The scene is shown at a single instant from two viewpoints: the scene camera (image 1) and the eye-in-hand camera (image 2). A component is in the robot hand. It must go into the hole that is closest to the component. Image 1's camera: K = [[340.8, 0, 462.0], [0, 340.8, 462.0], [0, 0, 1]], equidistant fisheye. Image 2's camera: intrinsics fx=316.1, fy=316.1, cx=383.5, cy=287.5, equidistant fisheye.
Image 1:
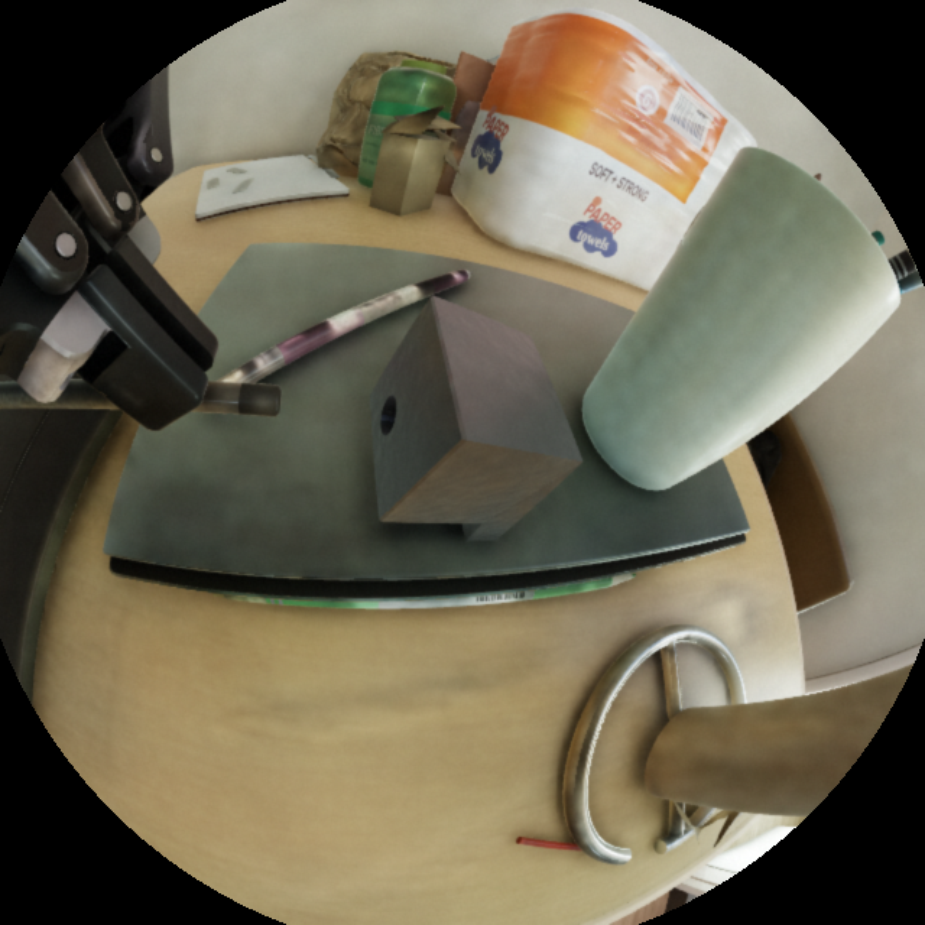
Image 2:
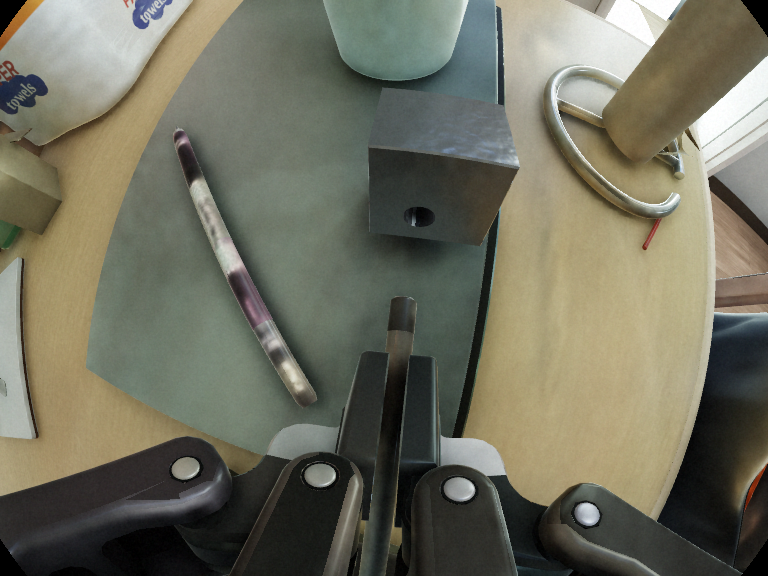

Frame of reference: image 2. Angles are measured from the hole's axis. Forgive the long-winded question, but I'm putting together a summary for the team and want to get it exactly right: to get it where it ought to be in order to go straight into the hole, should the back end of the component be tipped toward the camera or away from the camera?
Toward

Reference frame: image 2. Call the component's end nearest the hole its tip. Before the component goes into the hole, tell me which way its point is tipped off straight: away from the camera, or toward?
Toward

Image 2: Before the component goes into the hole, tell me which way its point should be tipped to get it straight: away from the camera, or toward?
Away

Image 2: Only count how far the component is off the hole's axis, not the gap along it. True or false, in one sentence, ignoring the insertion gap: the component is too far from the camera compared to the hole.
True, it is too far from the camera.

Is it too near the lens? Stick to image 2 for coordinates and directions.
No

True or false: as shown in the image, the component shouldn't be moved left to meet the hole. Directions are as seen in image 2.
True
